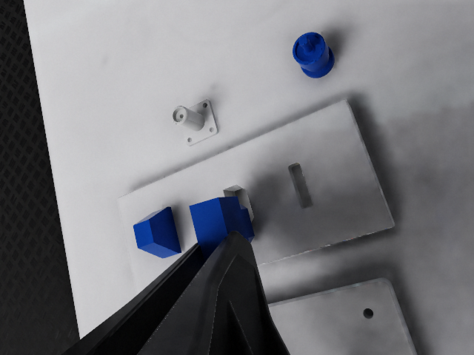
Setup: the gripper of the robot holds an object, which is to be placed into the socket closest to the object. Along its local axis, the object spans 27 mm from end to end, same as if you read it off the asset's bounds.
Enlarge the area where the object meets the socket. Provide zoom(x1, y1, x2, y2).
zoom(170, 170, 290, 290)
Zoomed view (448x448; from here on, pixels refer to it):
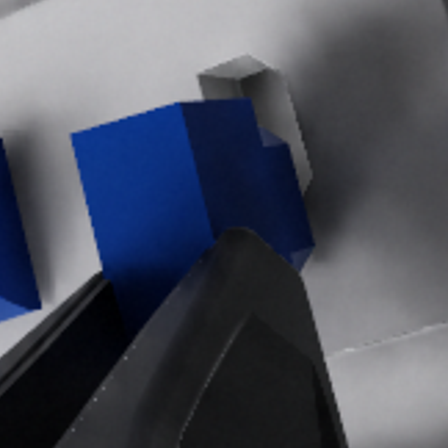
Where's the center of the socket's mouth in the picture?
[257, 138]
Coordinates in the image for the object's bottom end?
[266, 203]
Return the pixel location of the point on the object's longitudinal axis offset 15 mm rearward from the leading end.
[206, 217]
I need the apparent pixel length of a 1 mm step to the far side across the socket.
8.2
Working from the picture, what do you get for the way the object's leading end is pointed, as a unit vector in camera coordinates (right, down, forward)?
[0.40, 0.02, 0.92]
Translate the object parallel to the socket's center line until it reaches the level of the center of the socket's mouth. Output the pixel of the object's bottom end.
[275, 203]
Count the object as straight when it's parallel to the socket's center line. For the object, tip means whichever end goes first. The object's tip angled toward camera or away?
away
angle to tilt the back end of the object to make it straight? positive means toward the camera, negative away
-3°
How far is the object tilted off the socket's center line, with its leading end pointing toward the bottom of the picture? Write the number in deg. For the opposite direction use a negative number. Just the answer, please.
-4
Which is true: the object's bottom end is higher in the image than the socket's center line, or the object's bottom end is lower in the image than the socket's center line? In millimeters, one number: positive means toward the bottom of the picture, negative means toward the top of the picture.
7.0
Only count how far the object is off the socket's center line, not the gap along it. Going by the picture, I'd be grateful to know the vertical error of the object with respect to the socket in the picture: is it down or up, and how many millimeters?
Down, 7.0 mm
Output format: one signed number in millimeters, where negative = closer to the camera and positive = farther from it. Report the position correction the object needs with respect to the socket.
2.3
